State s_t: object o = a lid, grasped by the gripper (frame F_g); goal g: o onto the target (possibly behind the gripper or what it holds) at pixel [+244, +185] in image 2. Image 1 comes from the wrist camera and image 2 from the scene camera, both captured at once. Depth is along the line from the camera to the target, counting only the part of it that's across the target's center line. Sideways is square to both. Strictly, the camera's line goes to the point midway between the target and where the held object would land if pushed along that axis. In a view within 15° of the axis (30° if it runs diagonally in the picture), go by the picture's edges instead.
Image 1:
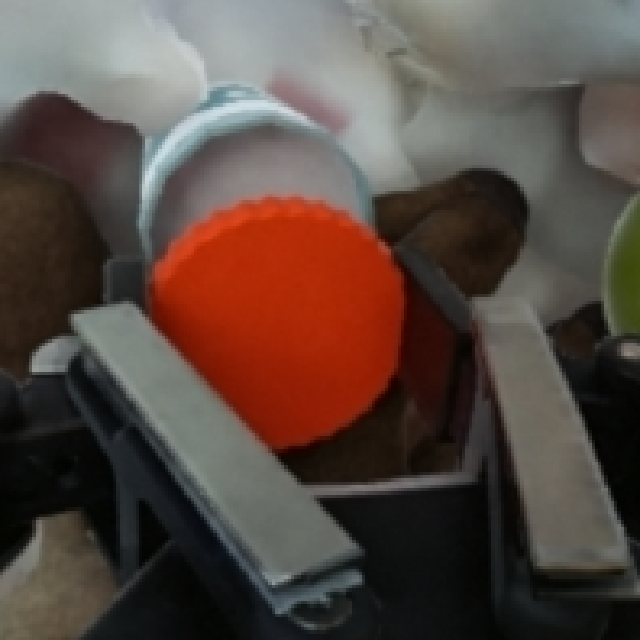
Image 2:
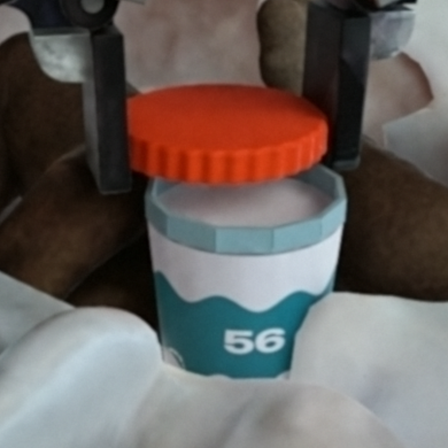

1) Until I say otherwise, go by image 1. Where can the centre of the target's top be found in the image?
(261, 234)

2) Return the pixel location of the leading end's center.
(272, 320)

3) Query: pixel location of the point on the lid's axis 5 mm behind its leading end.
(277, 332)

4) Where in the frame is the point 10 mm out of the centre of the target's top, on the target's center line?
(271, 254)

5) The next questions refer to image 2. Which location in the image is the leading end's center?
(217, 144)

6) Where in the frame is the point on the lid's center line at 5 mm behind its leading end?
(217, 124)

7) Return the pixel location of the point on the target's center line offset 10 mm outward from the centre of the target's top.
(245, 144)

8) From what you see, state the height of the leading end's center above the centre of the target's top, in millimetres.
4.2

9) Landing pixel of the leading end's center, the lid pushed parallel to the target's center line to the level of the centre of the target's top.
(217, 160)

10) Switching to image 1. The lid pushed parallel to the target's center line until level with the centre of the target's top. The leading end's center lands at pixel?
(268, 310)

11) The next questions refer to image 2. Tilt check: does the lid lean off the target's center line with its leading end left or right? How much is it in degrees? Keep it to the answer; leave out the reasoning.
0.5° left

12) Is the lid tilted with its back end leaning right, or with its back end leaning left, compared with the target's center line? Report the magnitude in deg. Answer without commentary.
0.5° right

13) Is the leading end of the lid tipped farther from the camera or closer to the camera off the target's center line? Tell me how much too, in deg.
0.8° closer

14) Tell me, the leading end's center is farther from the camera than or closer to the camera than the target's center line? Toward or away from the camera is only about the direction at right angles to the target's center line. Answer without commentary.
Farther

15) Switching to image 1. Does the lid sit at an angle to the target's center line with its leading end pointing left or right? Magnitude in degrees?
0.9° right

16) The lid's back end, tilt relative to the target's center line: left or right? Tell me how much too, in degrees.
0.9° left
